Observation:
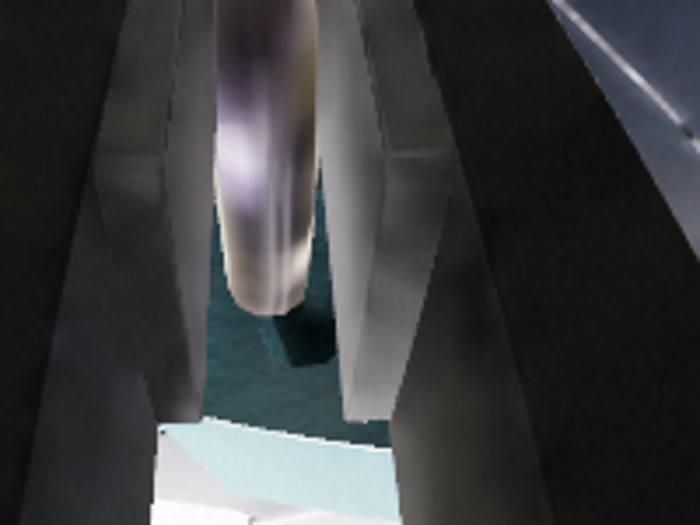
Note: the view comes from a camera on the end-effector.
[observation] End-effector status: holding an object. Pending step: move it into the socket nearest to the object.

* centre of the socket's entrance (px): (306, 326)

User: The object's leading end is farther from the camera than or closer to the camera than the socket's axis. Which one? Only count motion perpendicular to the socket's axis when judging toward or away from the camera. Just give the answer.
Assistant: farther

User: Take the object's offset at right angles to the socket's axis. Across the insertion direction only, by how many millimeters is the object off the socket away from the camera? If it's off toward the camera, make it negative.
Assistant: +2.8 mm
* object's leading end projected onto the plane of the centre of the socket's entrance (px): (281, 317)

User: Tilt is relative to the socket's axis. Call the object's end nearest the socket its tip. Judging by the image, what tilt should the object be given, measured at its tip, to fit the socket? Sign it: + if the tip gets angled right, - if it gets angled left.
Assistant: 9°

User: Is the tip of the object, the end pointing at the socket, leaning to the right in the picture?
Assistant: No
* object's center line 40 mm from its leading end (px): (264, 79)
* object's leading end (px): (268, 282)
